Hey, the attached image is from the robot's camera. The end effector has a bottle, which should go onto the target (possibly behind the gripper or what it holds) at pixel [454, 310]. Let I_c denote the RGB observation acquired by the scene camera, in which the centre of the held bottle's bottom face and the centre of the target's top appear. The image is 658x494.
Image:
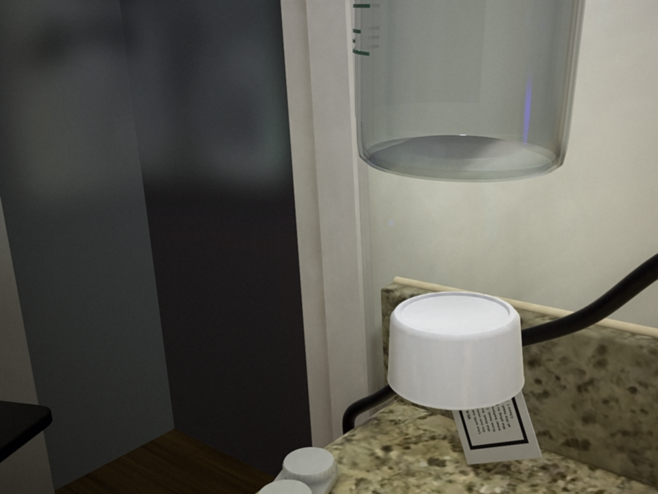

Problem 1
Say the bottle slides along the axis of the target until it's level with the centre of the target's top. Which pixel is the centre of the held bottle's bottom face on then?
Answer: x=460, y=290

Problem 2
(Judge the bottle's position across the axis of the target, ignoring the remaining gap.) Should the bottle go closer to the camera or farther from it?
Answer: Closer

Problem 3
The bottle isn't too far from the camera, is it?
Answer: Yes, it is.

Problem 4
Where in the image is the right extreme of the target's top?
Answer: x=518, y=311

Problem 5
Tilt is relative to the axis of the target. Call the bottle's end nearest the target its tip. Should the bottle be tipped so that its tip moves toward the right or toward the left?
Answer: Its tip should move toward the right.

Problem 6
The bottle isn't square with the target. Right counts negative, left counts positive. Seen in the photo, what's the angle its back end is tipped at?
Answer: -4°

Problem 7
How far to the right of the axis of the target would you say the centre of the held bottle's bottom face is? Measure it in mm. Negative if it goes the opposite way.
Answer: +1.6

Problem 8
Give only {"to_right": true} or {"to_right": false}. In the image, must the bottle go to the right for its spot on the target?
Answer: {"to_right": false}

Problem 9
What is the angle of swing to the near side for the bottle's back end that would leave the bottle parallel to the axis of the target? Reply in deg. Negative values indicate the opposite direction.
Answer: -2

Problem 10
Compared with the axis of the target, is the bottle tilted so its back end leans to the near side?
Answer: Yes

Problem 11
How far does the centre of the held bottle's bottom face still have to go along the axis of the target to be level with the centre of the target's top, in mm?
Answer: 37.5 mm
